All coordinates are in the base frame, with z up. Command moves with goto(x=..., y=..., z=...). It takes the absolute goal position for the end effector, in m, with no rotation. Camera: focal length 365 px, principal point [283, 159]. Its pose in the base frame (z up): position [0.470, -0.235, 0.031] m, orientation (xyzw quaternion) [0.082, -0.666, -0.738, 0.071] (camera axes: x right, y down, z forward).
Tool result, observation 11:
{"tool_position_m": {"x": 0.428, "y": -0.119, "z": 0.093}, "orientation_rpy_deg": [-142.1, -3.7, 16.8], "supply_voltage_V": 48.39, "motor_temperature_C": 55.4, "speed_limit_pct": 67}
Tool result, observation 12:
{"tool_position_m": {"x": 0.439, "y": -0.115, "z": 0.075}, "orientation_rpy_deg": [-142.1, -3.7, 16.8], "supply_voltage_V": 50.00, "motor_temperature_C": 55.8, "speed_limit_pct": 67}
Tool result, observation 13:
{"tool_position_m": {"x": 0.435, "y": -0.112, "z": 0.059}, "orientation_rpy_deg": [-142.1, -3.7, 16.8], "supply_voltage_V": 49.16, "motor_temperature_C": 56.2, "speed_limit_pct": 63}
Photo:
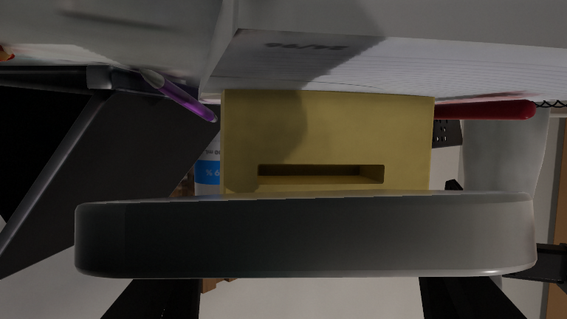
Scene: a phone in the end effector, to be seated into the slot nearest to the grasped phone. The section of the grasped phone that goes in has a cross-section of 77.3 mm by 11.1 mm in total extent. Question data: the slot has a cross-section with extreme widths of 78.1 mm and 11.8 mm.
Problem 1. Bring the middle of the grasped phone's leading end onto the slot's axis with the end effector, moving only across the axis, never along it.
goto(x=0.423, y=-0.112, z=0.046)
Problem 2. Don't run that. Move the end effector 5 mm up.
goto(x=0.435, y=-0.112, z=0.064)
